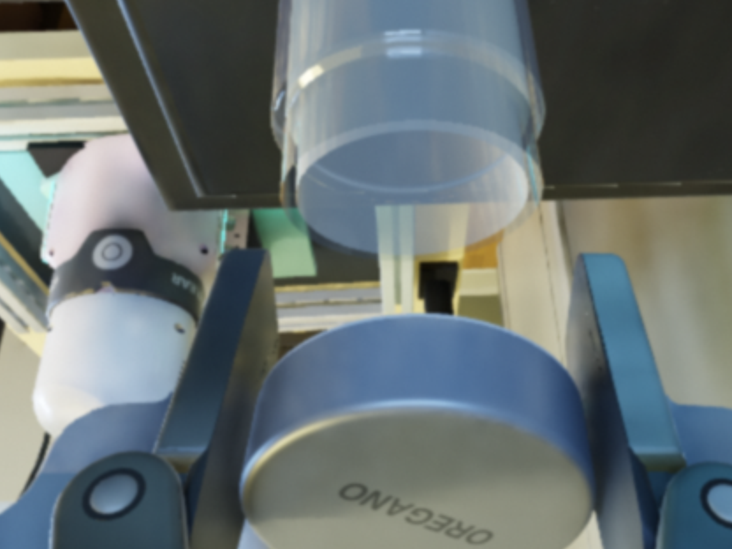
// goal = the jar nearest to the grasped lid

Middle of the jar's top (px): (409, 136)

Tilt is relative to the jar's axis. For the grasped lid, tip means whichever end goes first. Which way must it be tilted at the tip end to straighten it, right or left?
left
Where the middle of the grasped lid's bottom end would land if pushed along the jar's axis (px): (409, 164)
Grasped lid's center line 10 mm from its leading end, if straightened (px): (423, 495)

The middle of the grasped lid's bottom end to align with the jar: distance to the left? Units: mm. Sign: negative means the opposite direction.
-0.2
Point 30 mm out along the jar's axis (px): (416, 309)
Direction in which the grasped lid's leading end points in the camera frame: [-0.01, -0.63, 0.77]
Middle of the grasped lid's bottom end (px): (420, 419)
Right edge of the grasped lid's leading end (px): (581, 417)

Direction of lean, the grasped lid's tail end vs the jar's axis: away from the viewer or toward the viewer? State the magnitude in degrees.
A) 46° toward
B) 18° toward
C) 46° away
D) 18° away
B

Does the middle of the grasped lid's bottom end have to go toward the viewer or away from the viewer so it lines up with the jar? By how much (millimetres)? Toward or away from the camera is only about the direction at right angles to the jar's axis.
Toward, 7.8 mm

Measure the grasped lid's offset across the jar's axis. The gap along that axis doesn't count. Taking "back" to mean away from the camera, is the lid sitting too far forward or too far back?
too far back
